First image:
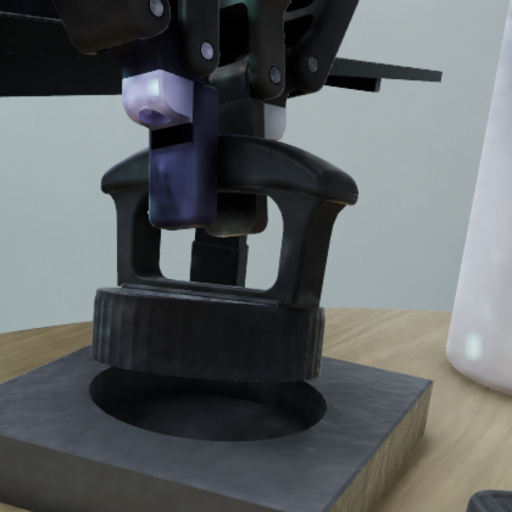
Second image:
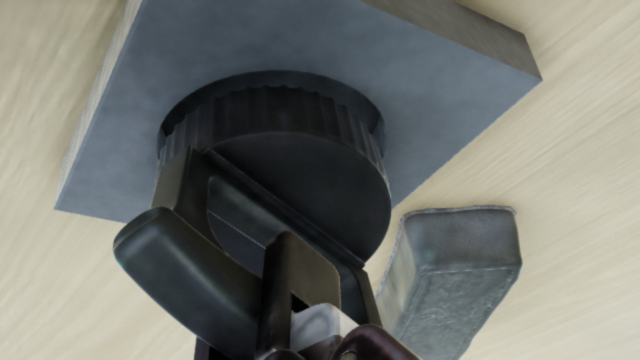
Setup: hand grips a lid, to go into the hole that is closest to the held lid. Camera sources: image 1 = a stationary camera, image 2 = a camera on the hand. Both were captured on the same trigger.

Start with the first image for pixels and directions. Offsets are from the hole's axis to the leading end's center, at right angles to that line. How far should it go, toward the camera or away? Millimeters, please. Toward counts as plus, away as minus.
-1.0 mm
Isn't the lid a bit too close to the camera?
Yes
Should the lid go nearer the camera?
No
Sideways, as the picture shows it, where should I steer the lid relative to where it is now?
Further right
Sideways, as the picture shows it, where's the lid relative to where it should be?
Too far left
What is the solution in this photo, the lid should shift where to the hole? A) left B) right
B
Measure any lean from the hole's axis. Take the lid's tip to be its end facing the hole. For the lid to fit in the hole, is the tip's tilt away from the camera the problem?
No
